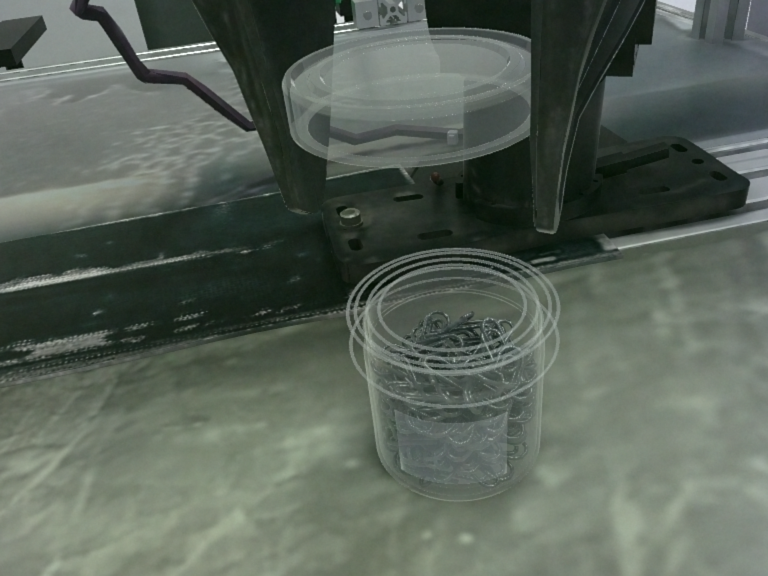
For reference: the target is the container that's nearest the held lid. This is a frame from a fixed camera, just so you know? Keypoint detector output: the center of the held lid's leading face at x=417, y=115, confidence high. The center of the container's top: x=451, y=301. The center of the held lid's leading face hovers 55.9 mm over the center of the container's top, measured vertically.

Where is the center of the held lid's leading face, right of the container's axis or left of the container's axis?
left
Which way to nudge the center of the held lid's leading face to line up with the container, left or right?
right
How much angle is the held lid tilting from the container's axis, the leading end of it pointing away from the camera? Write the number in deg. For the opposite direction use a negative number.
0
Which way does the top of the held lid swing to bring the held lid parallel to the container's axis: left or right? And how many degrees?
0 degrees
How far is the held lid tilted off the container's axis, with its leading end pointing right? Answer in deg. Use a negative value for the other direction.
0
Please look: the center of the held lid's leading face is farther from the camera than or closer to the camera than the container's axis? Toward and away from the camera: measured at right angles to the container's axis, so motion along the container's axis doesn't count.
closer
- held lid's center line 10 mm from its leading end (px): x=414, y=71
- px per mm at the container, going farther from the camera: 2.1
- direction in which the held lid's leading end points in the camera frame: [0.10, 0.82, 0.56]
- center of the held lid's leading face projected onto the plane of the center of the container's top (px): x=430, y=311
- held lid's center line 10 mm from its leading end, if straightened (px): x=414, y=71
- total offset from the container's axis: 7.1 mm
